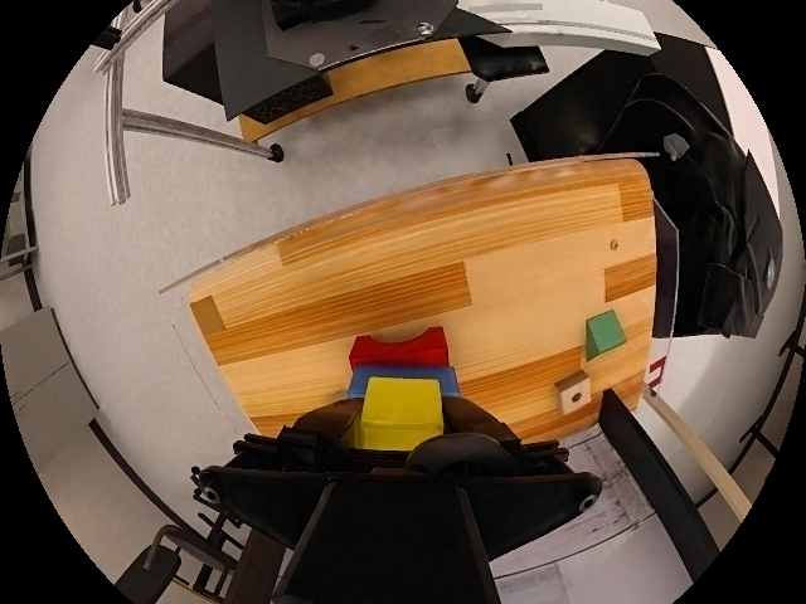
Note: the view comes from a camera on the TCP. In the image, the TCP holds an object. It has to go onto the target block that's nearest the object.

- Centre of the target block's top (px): [403, 413]
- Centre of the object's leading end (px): [402, 401]
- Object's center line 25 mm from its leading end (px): [401, 441]
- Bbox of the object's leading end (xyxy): [369, 375, 438, 424]
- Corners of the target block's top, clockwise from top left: [346, 391], [461, 393], [455, 430], [351, 428]
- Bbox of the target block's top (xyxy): [346, 391, 461, 430]
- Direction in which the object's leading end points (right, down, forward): [0.02, -0.33, 0.94]
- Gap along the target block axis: 15 mm
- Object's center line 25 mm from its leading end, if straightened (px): [401, 441]
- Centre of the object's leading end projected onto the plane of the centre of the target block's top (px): [403, 383]

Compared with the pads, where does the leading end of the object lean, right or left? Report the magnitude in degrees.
0 degrees

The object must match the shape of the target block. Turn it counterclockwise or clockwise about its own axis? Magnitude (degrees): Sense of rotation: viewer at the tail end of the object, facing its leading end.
Counterclockwise, 2 degrees

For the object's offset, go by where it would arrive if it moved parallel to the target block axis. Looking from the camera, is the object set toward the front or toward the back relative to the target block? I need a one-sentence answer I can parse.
It is set toward the front.

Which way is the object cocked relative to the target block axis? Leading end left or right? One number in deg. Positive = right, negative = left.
0
